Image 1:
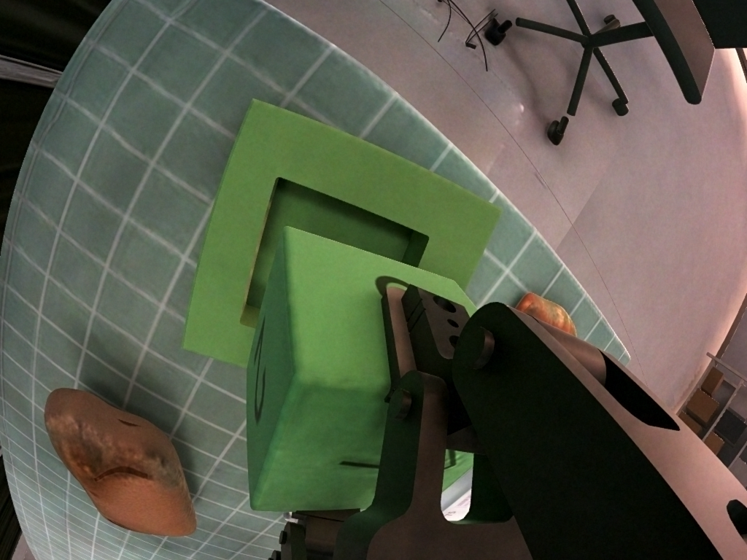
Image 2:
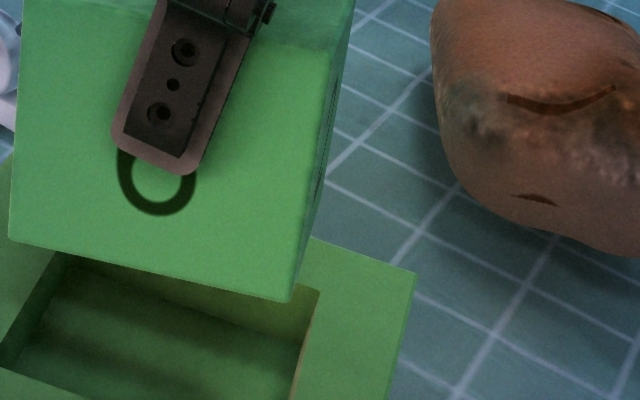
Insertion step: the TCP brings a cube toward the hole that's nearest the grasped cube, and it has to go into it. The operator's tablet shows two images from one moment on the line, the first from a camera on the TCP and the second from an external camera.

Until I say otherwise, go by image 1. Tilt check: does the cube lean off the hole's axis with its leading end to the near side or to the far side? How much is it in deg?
12.8° to the near side
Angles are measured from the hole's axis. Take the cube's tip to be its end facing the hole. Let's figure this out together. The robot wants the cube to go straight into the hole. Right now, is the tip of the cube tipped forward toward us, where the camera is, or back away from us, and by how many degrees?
Forward toward us, 12.8 degrees.
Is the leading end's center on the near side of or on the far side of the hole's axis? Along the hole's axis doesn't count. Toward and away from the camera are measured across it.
far side
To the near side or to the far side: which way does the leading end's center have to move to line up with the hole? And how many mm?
9.6 mm to the near side
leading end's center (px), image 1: (346, 326)
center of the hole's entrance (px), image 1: (331, 279)
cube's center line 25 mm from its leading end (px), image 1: (361, 371)
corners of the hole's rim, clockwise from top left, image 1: (277, 176), (435, 238), (377, 361), (231, 321)
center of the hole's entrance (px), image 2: (170, 324)
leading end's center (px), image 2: (177, 219)
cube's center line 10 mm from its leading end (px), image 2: (182, 185)
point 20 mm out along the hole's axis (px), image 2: (184, 270)
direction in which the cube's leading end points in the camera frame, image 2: [-0.16, 0.90, 0.39]
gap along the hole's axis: 29.8 mm
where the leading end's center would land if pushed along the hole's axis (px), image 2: (157, 301)
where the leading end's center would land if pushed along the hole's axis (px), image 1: (338, 297)
